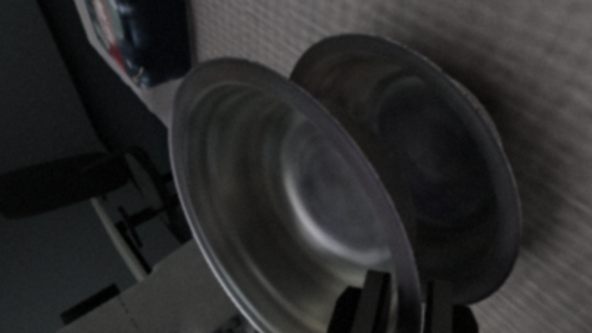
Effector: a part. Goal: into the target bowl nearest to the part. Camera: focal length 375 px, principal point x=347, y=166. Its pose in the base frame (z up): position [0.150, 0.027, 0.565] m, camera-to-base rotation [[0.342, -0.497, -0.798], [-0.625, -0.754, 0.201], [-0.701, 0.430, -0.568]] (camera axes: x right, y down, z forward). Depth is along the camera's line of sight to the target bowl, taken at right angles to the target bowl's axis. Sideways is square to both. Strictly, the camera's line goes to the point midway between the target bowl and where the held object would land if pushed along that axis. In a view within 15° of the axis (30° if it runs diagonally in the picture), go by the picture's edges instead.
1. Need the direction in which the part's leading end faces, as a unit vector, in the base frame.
[-0.15, 0.02, -0.99]
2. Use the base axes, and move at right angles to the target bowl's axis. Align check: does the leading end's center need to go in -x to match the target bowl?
No
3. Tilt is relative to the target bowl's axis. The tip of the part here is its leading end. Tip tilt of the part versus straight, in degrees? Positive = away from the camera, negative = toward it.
+8.8°
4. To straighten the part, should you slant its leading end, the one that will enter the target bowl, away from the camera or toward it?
toward
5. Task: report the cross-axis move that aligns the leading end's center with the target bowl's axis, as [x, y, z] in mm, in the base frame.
[8.1, -7.5, 0.0]
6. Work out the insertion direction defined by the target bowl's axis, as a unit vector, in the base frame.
[0.00, 0.00, -1.00]
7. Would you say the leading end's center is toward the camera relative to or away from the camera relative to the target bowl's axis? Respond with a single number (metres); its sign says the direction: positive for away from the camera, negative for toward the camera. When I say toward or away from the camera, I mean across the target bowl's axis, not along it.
0.0093
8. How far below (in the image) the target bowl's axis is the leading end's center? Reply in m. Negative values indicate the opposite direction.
-0.0060
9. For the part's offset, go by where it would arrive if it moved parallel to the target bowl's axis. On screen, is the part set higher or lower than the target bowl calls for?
higher
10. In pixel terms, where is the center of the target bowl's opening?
x=374, y=182
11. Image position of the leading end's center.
x=341, y=189
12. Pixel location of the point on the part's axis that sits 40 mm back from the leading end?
x=275, y=230
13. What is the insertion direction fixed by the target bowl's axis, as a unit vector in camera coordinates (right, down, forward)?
[0.70, -0.43, 0.57]
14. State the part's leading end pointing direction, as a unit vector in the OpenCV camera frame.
[0.63, -0.36, 0.69]
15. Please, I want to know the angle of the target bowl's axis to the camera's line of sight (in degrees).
53.2°
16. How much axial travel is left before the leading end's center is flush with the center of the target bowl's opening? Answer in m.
0.0112 m
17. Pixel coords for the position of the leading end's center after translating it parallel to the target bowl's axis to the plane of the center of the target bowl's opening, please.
x=358, y=178
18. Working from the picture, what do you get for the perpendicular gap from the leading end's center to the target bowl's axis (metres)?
0.0111 m
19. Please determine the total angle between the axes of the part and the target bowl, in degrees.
8.9°
